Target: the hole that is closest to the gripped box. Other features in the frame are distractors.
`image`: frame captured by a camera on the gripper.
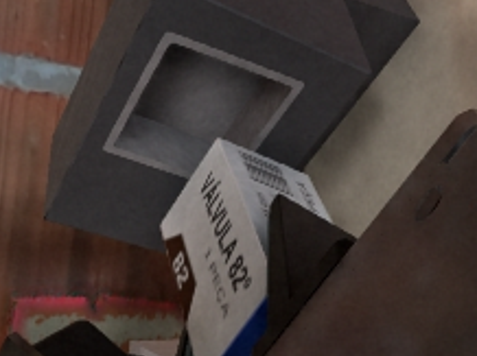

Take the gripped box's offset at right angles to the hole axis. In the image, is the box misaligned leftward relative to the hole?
No
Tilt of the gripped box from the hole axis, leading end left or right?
left
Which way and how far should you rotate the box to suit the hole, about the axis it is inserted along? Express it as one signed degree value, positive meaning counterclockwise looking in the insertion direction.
+5.1°
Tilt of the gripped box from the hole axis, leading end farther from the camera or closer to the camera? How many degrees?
farther, 11.8 deg
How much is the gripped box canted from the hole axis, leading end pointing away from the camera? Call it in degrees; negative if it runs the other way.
11.8
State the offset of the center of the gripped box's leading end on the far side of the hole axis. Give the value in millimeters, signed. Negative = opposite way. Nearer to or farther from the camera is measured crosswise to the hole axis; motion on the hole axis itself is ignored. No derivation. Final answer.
28.1
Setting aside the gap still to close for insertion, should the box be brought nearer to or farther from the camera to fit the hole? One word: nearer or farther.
nearer
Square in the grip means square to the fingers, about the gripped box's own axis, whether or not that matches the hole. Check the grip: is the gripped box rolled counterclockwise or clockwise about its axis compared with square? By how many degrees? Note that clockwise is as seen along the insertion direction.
clockwise, 1.0 deg
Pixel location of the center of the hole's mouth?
[200, 117]
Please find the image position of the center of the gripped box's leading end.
[233, 200]
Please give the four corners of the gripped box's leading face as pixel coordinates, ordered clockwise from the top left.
[219, 131], [309, 175], [246, 260], [158, 225]
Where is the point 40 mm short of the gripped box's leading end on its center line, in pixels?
[262, 278]
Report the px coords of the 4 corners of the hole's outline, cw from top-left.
[171, 36], [293, 88], [224, 183], [112, 146]
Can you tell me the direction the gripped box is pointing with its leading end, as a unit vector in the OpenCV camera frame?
[-0.18, -0.59, 0.79]
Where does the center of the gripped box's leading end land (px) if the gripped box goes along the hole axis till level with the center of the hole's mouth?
[231, 183]
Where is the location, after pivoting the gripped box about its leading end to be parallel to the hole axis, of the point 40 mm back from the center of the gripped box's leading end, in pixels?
[247, 300]
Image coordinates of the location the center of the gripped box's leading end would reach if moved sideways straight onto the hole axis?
[202, 135]
